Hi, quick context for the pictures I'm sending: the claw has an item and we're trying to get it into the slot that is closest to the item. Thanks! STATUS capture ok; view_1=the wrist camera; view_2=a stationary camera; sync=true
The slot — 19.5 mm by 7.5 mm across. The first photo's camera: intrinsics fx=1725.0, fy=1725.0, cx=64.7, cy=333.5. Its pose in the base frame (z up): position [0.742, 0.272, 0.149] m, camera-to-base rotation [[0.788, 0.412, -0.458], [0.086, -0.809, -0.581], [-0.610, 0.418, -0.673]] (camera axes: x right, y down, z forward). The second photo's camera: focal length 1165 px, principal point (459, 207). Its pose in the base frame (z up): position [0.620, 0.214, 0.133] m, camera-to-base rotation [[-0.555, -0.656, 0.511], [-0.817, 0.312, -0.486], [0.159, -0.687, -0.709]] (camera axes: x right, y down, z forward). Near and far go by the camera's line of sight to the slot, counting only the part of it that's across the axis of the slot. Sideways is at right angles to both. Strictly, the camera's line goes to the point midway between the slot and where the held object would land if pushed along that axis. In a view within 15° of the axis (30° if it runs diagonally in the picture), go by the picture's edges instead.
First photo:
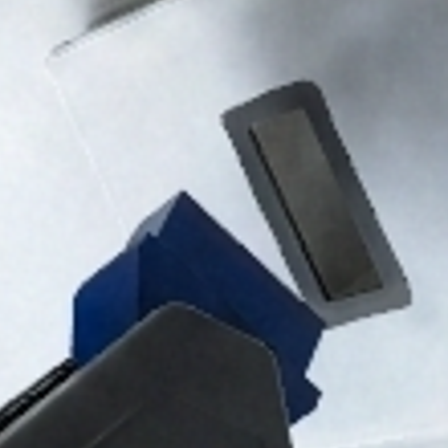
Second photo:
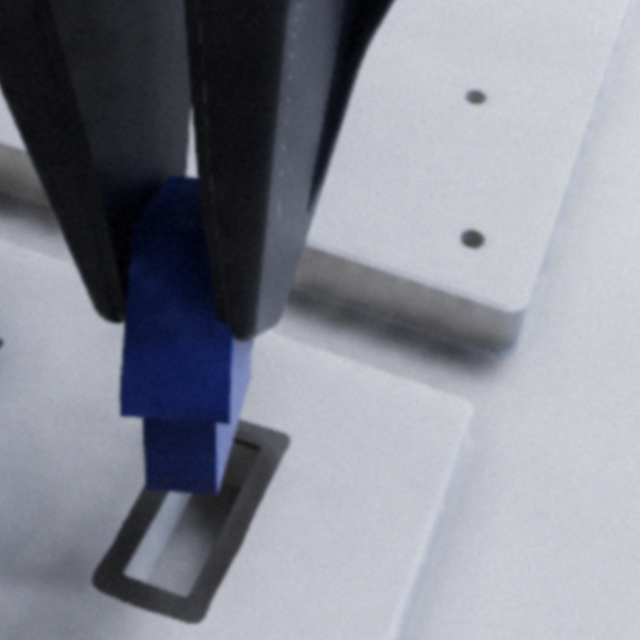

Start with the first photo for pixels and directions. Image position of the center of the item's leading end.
(232, 273)
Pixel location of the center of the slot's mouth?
(314, 207)
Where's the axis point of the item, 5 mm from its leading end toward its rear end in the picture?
(216, 306)
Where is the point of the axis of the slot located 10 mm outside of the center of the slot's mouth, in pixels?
(260, 246)
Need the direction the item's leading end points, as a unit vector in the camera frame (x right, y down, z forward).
[0.35, -0.61, 0.70]
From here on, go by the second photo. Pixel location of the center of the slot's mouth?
(195, 507)
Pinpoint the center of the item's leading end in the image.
(202, 429)
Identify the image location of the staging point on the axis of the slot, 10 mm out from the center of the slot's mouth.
(195, 458)
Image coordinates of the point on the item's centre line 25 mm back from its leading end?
(196, 209)
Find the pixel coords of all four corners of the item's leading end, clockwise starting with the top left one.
(188, 372), (250, 377), (217, 494), (145, 489)
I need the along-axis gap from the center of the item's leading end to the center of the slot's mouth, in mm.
14.8 mm
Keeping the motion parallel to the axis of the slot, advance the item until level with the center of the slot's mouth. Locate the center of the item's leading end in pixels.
(201, 503)
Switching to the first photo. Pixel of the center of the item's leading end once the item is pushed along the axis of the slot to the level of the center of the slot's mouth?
(314, 214)
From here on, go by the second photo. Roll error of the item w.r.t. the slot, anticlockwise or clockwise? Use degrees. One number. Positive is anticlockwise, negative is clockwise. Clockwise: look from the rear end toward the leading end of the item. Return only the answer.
14
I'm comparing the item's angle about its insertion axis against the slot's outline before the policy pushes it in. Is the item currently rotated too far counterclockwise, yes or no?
Yes.
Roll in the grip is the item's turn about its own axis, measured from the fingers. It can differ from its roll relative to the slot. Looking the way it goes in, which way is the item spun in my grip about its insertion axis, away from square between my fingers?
Counterclockwise
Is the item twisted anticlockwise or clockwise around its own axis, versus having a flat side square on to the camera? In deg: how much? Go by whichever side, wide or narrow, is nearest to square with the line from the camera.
Clockwise, 12 degrees
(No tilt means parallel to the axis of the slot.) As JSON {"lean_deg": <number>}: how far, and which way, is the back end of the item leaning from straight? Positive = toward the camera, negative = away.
{"lean_deg": -19}
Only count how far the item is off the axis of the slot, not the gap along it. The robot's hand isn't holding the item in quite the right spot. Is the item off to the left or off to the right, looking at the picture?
It's off to the right.
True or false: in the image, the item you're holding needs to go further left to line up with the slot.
True
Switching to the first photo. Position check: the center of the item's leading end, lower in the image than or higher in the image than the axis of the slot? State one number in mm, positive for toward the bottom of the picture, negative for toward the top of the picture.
0.5
